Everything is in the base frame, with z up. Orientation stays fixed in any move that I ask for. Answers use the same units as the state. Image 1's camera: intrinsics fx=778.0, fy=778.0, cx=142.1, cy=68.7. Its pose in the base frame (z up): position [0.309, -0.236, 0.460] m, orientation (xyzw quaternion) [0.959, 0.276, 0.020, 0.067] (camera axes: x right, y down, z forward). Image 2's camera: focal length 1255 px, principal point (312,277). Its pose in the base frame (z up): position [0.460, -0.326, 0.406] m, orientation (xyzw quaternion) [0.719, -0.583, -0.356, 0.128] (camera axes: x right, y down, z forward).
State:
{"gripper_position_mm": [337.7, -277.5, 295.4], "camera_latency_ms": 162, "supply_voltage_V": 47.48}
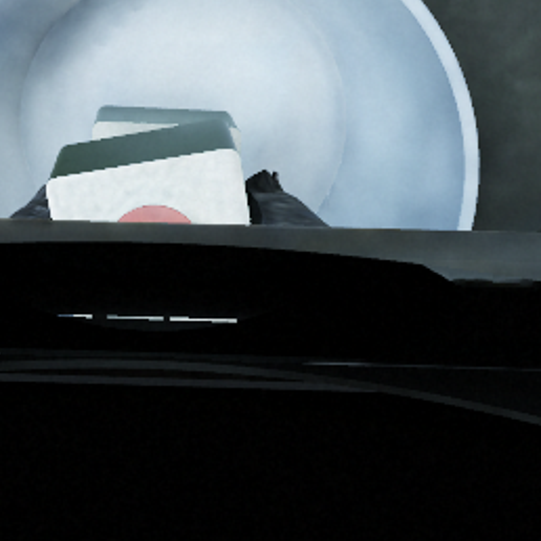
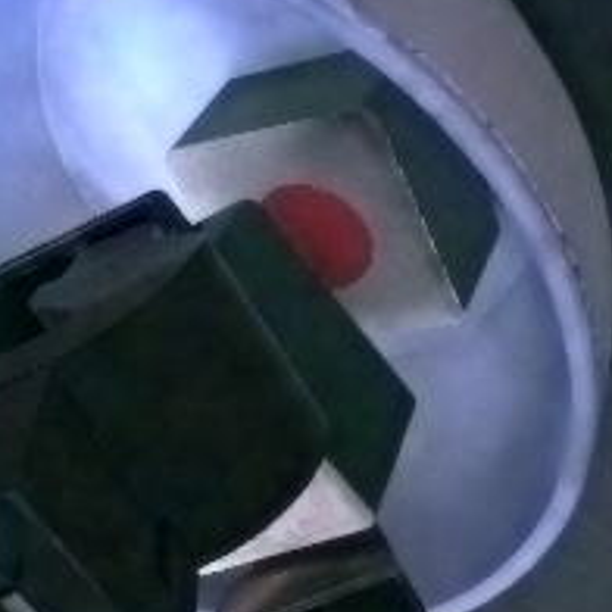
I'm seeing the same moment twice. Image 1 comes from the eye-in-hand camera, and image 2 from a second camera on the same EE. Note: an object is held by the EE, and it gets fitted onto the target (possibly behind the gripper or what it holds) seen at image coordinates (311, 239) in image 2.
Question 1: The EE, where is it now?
[337.7, -277.5, 295.4]
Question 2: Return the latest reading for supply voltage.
47.48 V
